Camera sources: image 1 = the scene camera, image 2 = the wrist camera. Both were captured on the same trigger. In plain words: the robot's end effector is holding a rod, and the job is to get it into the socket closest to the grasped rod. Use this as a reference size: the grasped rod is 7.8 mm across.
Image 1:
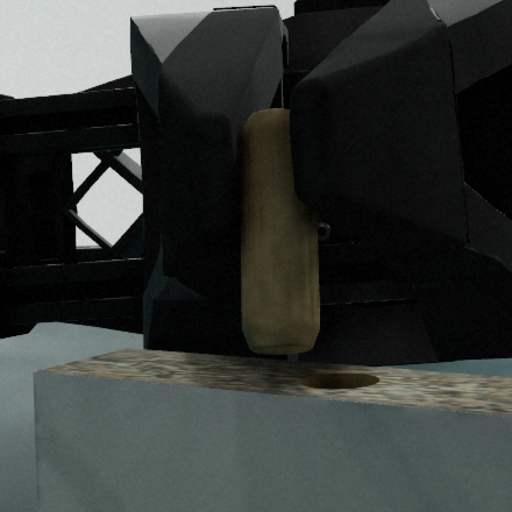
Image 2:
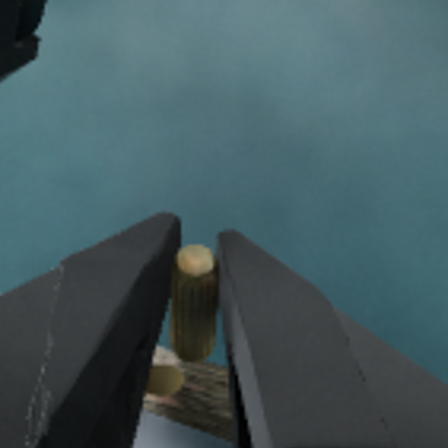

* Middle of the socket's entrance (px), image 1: (340, 381)
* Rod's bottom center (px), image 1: (281, 351)
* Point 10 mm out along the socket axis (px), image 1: (337, 283)
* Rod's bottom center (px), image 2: (192, 348)
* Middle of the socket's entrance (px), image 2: (160, 379)
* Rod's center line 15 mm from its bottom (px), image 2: (194, 296)
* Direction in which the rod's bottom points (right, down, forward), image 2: [0.01, 0.78, 0.62]
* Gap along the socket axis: 3.8 mm
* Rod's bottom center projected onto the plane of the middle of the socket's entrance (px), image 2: (192, 367)
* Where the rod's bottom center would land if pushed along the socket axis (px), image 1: (282, 389)
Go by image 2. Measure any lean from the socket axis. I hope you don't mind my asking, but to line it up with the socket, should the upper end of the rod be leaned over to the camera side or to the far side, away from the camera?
Far side
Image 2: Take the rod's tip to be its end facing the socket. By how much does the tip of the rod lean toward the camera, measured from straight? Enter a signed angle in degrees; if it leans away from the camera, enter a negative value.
-20°
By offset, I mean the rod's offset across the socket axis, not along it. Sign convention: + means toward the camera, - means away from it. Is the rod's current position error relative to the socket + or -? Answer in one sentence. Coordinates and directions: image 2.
The error is -.
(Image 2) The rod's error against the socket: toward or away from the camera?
Away
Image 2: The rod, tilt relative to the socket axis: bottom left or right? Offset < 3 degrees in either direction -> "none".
none
